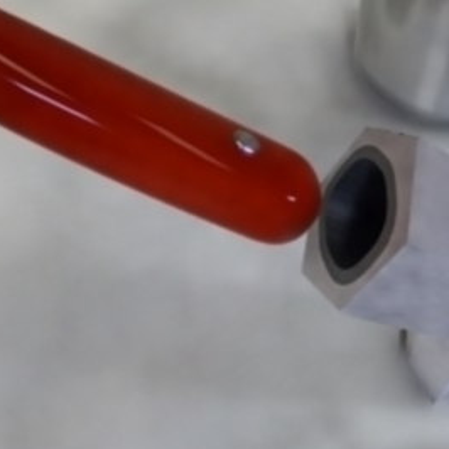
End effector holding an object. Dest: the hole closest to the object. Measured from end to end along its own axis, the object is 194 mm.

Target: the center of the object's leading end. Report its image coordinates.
[315, 210]

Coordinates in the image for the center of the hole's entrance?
[353, 211]

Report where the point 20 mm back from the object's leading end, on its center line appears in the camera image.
[208, 165]

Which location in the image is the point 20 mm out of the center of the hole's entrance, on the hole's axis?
[248, 167]

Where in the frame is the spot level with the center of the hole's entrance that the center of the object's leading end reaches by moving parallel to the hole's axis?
[340, 220]

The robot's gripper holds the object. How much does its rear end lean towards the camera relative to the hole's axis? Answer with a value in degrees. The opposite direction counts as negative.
-1

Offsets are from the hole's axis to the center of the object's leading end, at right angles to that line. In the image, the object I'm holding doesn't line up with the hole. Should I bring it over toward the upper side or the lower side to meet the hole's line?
upper

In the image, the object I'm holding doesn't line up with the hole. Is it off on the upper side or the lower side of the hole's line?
lower

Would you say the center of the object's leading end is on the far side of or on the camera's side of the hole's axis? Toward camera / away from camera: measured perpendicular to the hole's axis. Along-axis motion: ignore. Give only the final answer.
Far side

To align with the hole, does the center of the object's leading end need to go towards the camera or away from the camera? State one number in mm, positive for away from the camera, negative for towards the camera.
-3
